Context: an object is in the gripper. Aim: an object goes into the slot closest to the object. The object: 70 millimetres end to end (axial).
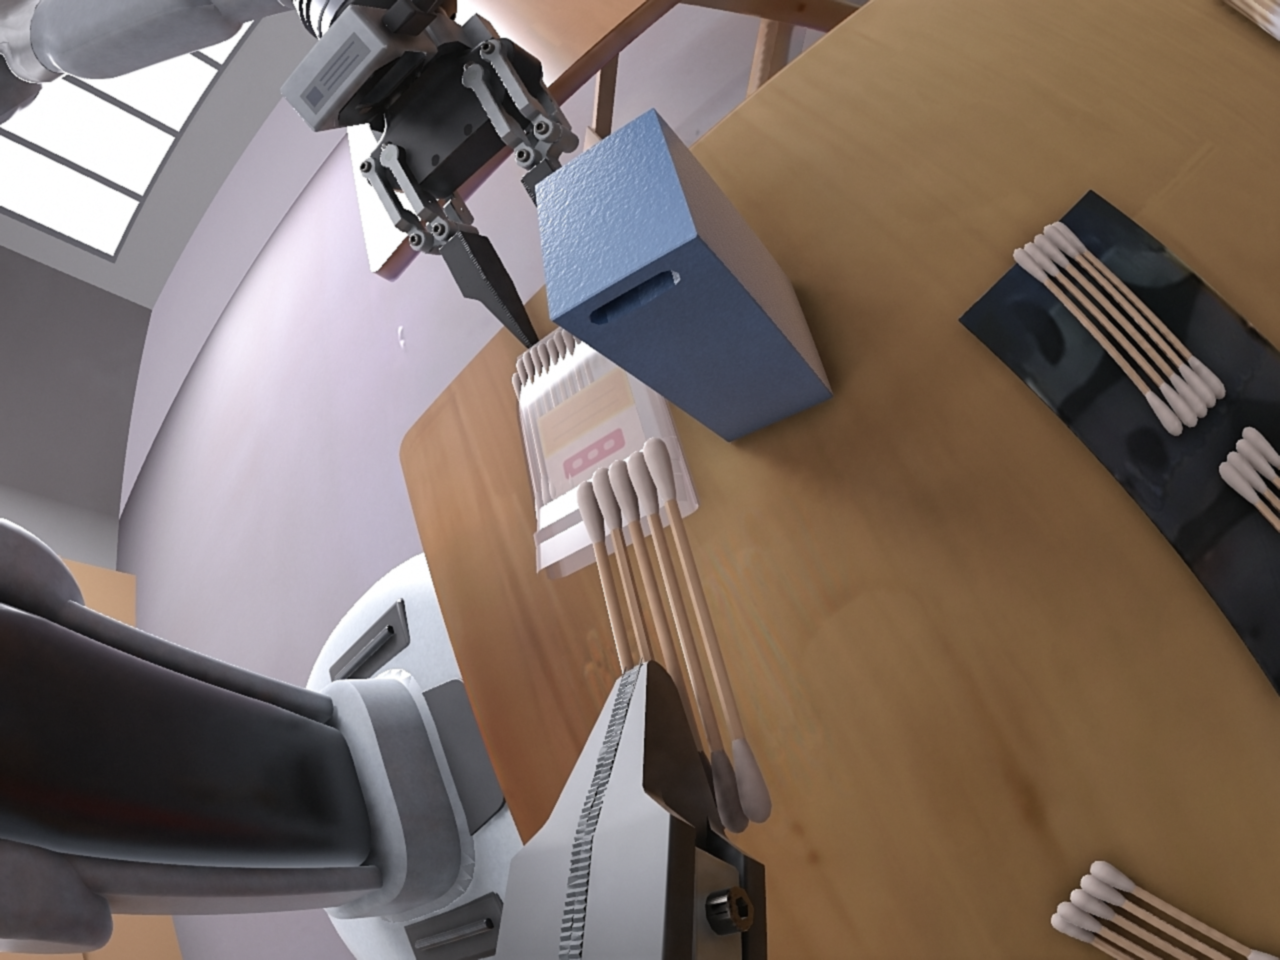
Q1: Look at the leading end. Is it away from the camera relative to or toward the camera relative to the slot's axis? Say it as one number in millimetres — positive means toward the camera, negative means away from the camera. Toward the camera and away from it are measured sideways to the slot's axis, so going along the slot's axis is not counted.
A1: -7
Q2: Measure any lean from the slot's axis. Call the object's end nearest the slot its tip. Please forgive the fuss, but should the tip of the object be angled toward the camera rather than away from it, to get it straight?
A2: Yes
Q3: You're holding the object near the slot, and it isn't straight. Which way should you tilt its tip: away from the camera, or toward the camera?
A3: toward
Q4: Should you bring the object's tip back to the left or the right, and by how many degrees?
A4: The right, 4°
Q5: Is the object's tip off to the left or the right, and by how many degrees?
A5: The left, 4°
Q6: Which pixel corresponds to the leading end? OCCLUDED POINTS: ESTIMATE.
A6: (619, 459)
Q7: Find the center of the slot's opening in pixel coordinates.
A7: (634, 299)
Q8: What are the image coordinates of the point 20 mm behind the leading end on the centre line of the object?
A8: (643, 553)
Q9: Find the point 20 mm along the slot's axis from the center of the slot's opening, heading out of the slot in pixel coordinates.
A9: (651, 378)
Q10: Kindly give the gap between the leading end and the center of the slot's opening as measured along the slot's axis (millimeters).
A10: 32
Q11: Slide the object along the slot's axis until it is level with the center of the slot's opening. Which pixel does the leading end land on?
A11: (596, 326)
